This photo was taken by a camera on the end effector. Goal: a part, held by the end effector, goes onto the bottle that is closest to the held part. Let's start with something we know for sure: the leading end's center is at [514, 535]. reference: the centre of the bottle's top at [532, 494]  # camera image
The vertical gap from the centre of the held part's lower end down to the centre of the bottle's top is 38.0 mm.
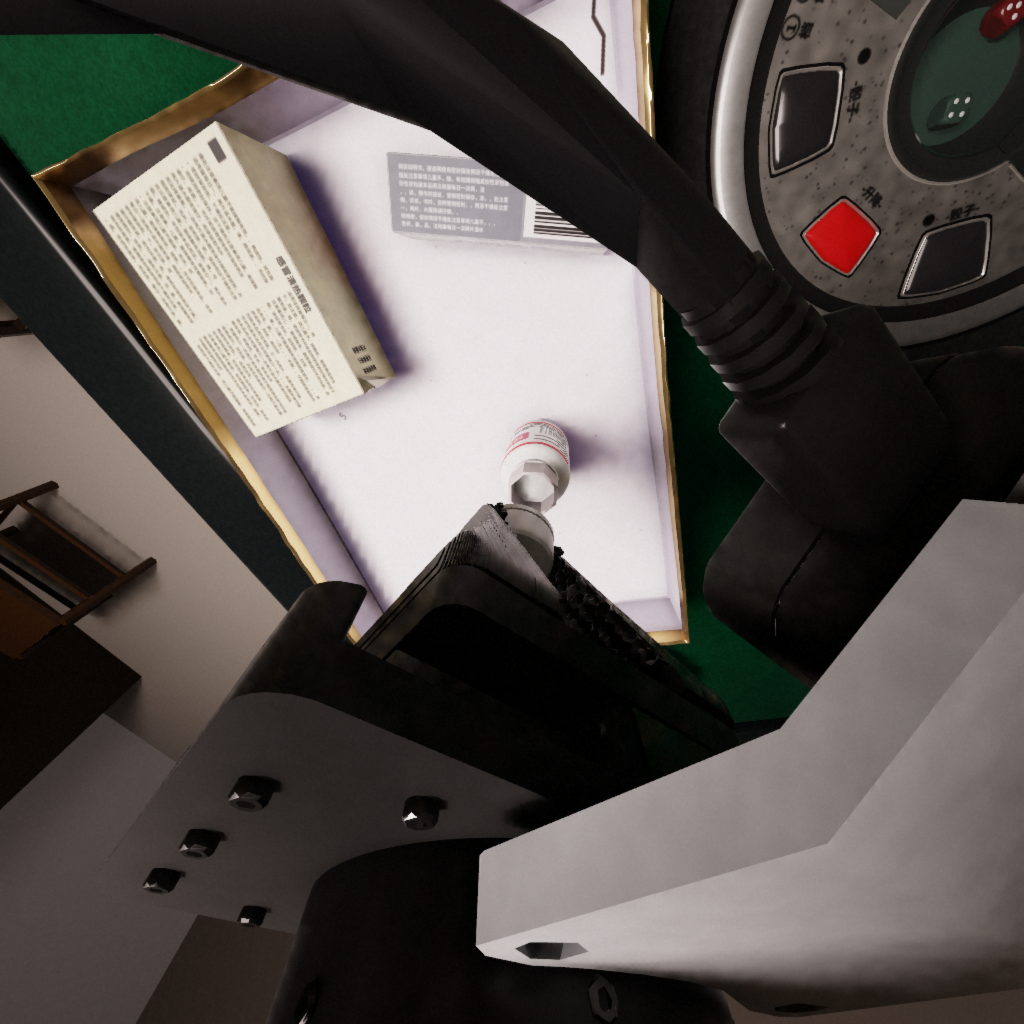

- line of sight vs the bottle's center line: 28°
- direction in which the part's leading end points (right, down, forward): [0.08, -0.58, 0.81]
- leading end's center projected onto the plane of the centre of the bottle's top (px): [522, 489]
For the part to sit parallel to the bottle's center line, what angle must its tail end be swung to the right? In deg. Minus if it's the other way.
-2
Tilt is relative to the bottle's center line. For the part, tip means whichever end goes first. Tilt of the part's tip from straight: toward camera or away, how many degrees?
Toward, 5°
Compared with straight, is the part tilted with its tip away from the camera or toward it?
It's tilted with its tip toward the camera.
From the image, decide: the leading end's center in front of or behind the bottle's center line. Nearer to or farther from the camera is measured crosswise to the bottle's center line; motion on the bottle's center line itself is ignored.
in front
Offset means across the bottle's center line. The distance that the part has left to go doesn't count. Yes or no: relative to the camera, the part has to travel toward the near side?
No
